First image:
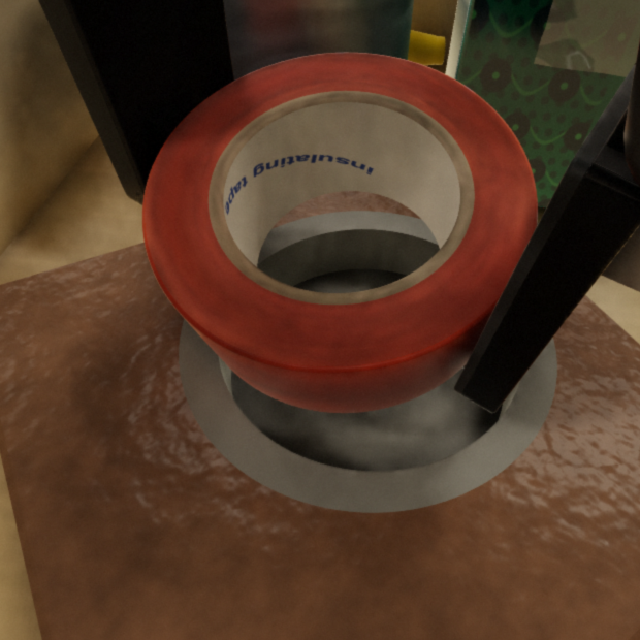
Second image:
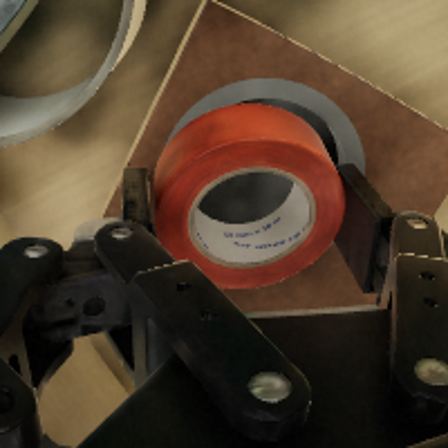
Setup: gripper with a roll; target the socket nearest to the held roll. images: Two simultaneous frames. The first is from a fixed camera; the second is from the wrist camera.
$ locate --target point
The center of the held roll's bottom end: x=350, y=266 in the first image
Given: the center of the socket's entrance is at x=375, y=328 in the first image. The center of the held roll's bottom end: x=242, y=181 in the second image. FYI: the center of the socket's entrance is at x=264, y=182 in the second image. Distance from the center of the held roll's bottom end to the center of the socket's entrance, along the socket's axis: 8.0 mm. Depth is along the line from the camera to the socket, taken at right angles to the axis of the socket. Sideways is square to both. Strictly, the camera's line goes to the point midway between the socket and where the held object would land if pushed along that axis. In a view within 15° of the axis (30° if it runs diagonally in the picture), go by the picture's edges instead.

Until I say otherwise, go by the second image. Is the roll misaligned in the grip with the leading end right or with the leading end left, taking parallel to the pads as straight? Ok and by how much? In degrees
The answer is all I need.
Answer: 0°
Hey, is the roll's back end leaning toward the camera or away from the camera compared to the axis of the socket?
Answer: Away
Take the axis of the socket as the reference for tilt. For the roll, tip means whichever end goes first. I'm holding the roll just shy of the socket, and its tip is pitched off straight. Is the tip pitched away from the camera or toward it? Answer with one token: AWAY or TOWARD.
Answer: TOWARD
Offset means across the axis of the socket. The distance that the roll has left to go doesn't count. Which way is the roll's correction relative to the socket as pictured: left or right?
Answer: Right
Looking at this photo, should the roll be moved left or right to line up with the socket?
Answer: It should be moved right.
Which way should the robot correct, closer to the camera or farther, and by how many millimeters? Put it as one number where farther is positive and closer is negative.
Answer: +6 mm
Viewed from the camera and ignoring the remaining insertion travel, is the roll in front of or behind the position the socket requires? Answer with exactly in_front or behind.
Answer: in_front
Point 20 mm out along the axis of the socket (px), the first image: x=383, y=242
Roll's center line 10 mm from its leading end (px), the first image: x=346, y=230
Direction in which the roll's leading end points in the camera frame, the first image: [-0.02, 0.34, 0.94]
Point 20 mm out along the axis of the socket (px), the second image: x=273, y=208
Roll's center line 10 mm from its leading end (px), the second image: x=247, y=201
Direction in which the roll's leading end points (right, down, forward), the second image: [-0.02, -0.61, 0.79]
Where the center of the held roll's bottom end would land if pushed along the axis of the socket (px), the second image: x=239, y=172
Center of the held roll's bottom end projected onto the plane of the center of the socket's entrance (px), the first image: x=349, y=298
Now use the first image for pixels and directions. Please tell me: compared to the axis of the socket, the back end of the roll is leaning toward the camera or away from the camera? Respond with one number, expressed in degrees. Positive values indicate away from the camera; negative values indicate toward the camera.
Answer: -14
